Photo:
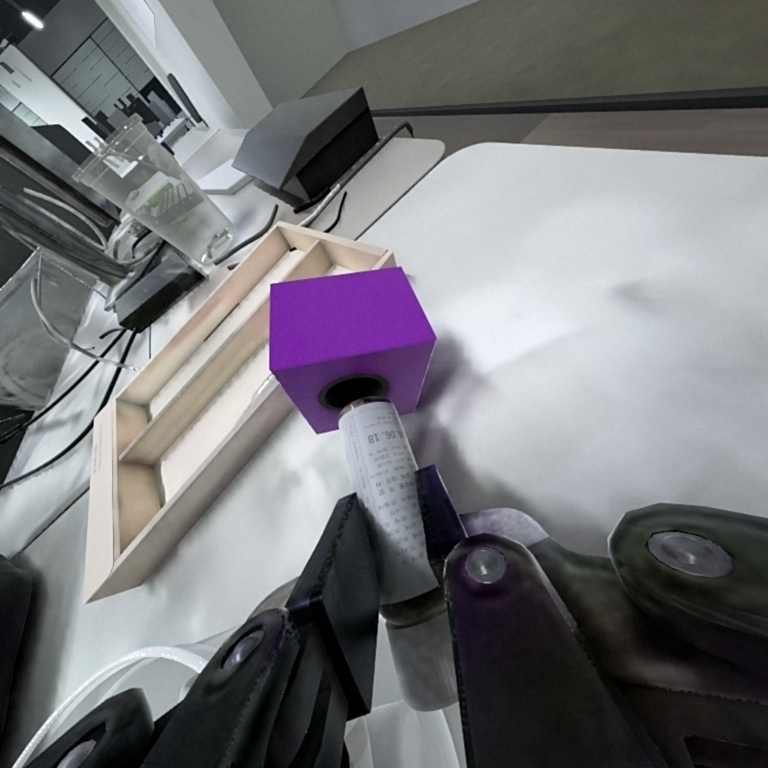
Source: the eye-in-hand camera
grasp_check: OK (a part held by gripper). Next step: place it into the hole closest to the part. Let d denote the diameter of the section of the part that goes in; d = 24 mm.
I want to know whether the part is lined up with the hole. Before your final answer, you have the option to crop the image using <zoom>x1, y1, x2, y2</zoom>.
<zoom>250, 300, 670, 720</zoom>
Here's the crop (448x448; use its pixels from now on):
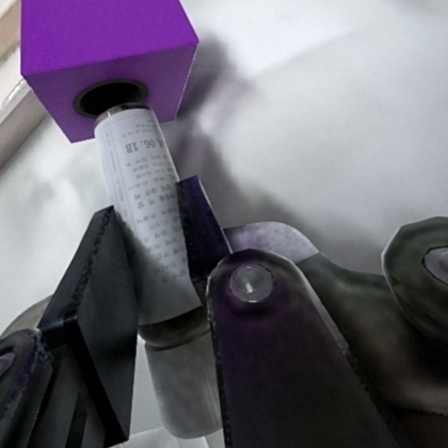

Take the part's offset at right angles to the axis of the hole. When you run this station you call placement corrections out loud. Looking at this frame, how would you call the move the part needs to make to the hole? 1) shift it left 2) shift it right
1

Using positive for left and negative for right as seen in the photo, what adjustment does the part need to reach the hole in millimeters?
+3.0 mm

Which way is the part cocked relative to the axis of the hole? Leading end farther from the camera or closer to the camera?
farther

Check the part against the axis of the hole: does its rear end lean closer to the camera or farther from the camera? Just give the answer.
closer

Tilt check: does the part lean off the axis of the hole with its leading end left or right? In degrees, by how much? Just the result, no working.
left, 3°

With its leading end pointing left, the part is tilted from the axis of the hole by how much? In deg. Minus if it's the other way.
3

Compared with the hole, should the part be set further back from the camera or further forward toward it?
Further forward

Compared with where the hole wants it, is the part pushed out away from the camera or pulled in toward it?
Pushed out

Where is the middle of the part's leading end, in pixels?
[123, 117]

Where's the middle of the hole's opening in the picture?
[111, 100]

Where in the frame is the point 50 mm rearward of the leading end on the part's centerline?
[167, 268]

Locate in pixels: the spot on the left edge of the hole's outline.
[80, 107]

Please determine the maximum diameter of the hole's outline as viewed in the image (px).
64 px

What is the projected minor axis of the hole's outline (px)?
31 px

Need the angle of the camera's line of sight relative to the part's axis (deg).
63°

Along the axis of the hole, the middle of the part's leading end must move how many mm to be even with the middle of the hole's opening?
7.6 mm

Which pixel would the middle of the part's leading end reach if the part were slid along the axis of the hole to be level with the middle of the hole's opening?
[119, 100]

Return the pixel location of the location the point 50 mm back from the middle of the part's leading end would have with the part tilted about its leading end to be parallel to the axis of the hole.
[158, 271]
